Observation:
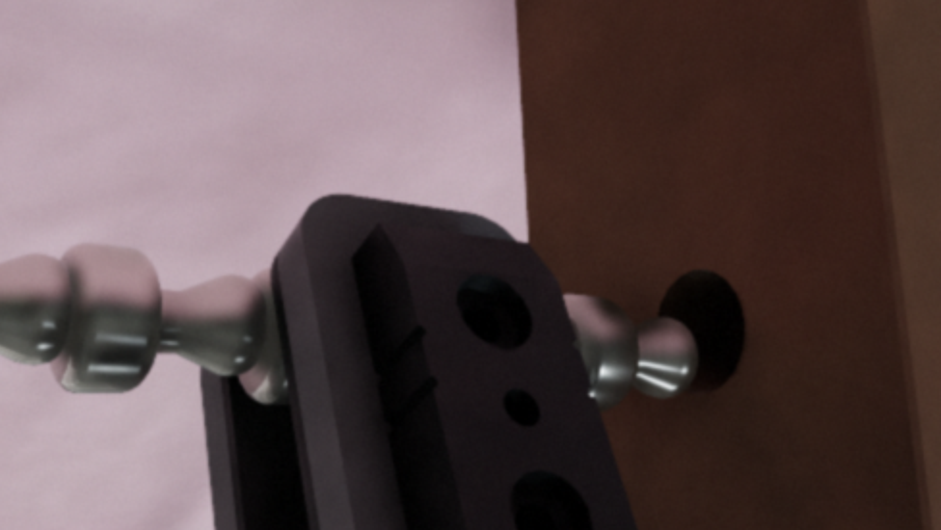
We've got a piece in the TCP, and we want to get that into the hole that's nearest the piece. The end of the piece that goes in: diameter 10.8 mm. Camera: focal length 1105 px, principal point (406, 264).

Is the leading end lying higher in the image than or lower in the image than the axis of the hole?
Lower

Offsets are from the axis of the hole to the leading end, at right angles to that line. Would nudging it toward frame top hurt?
No

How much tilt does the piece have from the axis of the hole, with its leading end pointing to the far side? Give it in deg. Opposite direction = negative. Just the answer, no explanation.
2

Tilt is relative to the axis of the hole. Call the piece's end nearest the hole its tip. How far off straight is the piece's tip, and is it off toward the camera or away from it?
2°, away from the camera

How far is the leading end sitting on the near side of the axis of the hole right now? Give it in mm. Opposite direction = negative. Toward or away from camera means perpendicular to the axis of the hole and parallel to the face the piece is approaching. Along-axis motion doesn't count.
2
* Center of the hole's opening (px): (698, 331)
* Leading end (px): (675, 358)
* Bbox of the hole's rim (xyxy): [655, 269, 744, 394]
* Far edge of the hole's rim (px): (655, 330)
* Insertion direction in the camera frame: [0.88, 0.07, 0.48]
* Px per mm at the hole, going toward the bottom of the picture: 8.9
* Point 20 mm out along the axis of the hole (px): (553, 323)
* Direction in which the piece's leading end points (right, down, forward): [0.86, 0.08, 0.50]
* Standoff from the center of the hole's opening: 5 mm
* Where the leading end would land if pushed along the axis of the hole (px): (709, 359)
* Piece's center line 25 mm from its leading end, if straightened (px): (480, 350)
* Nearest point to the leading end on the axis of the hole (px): (664, 329)
